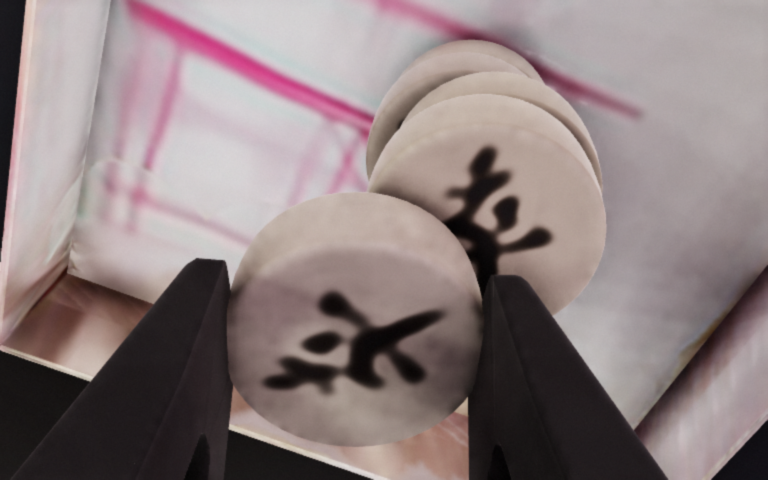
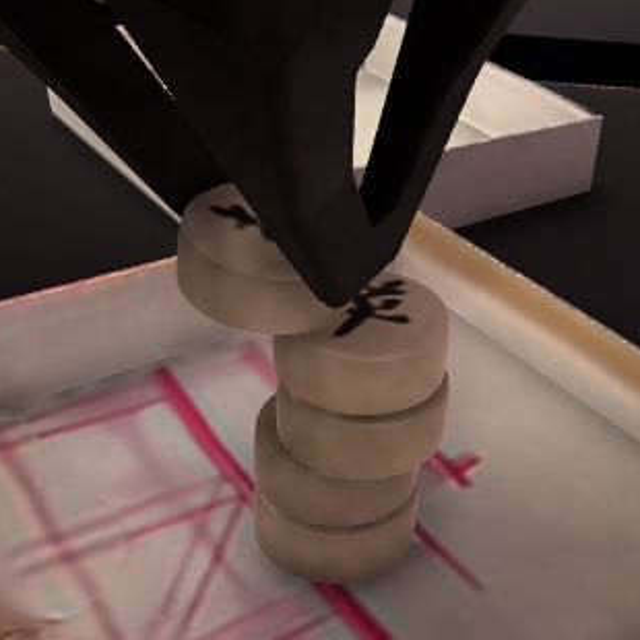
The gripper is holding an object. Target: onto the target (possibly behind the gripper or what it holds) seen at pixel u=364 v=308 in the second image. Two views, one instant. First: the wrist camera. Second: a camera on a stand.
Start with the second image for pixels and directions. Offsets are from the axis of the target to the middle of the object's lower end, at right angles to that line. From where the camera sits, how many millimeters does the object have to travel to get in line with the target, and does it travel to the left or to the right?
15 mm, to the right
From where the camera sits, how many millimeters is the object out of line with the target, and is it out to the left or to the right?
15 mm, to the left
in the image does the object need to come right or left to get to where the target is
right
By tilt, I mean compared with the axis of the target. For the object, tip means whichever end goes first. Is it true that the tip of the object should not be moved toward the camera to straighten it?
No
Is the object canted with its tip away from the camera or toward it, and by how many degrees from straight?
Tip away from the camera, 4.6°
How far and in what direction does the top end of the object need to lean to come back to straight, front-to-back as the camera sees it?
4.6° away from the camera
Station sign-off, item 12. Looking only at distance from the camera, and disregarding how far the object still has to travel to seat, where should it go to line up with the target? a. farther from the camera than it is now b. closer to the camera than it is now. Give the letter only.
b
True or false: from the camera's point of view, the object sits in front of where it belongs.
False
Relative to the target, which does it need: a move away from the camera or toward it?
toward
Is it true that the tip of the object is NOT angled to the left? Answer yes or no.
no
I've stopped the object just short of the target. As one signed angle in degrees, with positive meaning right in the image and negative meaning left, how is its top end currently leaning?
5.3°
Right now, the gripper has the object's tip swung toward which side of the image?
Left
